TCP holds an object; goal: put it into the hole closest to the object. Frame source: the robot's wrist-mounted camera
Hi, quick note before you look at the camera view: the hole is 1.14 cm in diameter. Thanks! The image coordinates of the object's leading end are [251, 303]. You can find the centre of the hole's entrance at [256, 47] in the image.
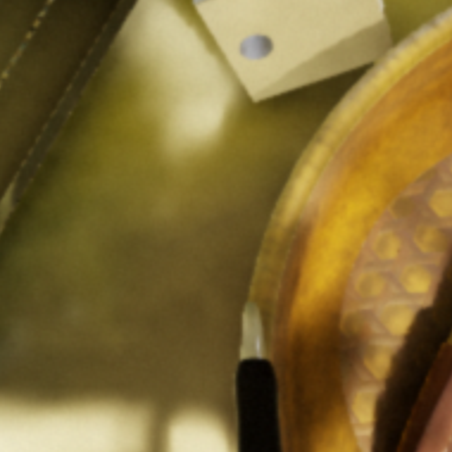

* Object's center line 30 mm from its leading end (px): [257, 420]
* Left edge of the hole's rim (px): [239, 49]
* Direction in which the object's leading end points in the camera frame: [0.04, -0.85, 0.53]
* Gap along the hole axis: 93.0 mm
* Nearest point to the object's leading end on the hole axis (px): [278, 298]
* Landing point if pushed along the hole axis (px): [235, 55]
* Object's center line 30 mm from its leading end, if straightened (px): [258, 420]
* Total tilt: 1°
